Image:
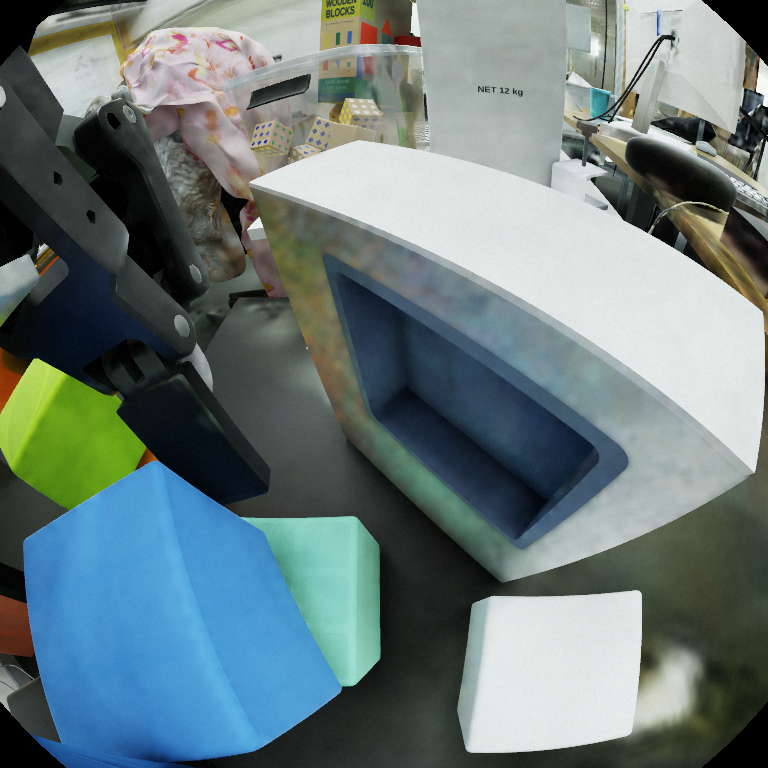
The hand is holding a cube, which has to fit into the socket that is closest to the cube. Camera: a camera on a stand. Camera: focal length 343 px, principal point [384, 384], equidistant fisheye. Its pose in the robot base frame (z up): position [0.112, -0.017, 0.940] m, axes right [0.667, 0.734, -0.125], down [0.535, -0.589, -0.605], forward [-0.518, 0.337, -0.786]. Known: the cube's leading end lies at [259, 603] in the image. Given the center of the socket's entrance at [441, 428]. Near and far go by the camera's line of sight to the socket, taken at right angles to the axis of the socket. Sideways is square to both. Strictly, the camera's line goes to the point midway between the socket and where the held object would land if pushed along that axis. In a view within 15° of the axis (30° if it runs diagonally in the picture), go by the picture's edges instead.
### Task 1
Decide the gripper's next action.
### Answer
Tilt the cube's tail end 12° toward the bottom of the picture and 4° nearer to the camera, pivoting on its leading end. Shift the cube 3.5 mm toward the top of the picture and 6.6 mm nearer to the camera. Then slide it straight in.
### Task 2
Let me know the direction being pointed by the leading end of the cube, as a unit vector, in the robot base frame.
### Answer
[0.22, 0.98, 0.00]
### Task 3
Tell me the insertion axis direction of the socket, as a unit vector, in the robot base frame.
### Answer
[0.00, 1.00, 0.00]
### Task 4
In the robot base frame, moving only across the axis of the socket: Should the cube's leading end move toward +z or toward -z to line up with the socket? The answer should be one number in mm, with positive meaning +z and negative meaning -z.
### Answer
+7.3
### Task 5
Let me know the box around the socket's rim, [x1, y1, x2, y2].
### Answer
[333, 268, 613, 540]
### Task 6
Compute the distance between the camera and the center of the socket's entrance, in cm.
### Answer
8.1 cm
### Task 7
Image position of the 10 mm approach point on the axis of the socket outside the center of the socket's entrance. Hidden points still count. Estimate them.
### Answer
[411, 456]
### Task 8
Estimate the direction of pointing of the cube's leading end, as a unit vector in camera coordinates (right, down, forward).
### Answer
[0.86, -0.46, 0.21]
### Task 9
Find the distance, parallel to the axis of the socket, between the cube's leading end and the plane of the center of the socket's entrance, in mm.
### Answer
59.6 mm
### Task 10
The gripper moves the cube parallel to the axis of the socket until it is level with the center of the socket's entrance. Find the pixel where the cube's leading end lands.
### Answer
[444, 445]
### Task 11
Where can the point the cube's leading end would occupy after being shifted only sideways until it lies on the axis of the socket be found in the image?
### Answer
[242, 597]
